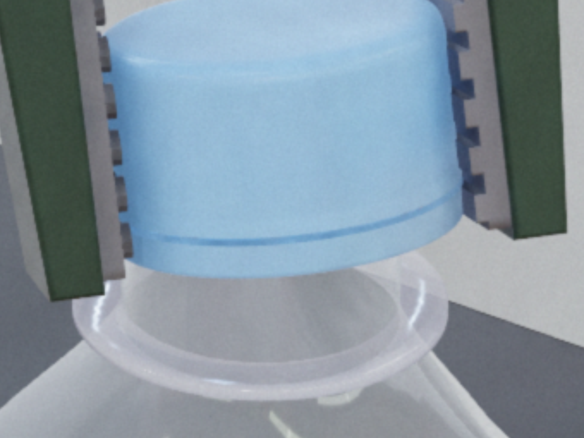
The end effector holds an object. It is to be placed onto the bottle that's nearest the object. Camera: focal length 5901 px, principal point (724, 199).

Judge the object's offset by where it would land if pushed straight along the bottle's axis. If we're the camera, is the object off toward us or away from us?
toward us

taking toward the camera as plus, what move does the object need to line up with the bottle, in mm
-1 mm

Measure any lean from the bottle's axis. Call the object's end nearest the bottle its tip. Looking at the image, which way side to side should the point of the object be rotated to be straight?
Left

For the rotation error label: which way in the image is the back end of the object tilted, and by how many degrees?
Left, 6°

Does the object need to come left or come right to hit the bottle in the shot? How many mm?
Left, 2 mm

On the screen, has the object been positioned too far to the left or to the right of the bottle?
It has been positioned too far to the right.

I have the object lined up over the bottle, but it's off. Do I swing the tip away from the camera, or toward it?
Away from the camera.

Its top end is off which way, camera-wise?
Away from the camera.

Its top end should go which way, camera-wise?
Toward the camera.
